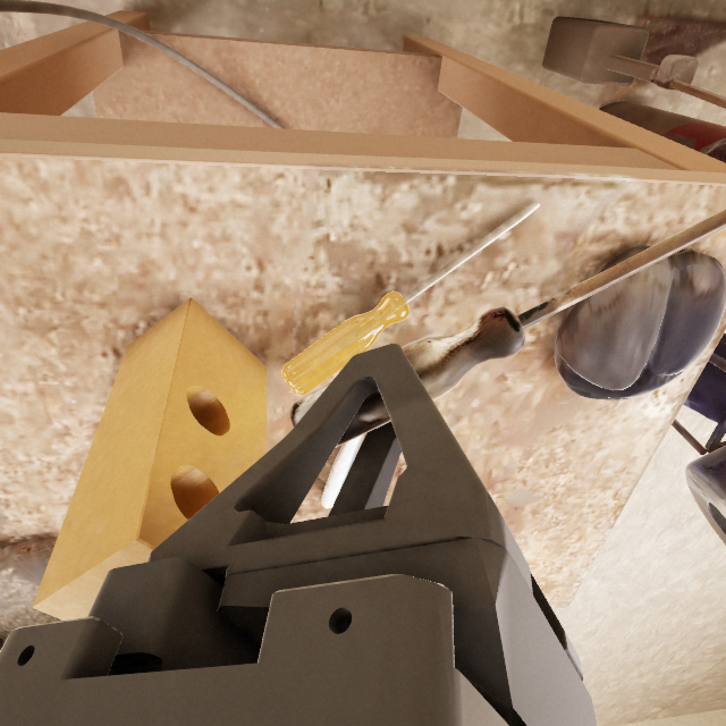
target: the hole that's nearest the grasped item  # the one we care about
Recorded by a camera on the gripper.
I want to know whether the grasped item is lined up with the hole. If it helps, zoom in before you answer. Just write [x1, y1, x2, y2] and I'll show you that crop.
[120, 230, 540, 650]
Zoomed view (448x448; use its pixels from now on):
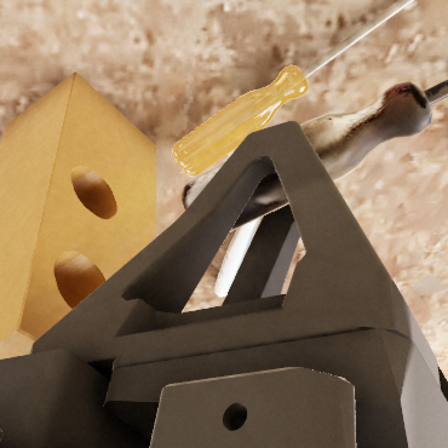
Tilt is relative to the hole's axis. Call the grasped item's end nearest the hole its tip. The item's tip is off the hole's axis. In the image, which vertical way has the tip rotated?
Up
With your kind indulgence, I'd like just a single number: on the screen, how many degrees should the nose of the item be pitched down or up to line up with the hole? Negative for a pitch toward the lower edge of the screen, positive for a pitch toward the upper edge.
-6.4°
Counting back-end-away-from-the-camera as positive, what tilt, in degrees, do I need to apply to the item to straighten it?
-4.5 degrees
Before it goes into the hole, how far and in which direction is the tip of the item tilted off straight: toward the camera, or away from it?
4.5° toward the camera
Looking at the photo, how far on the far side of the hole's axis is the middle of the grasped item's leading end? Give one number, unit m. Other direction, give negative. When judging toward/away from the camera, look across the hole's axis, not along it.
0.0060
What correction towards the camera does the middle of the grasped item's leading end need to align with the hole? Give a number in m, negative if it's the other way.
0.0060
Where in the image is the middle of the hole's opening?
(83, 283)
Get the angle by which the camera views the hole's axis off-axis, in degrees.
55.3
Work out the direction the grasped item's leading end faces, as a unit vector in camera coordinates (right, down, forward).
[-0.88, 0.45, 0.16]
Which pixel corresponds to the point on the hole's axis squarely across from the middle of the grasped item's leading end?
(182, 218)
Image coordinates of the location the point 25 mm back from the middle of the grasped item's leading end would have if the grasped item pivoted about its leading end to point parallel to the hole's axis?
(264, 166)
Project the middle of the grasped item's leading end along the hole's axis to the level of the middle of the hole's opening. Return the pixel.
(94, 277)
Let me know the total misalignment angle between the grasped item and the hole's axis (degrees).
7.8
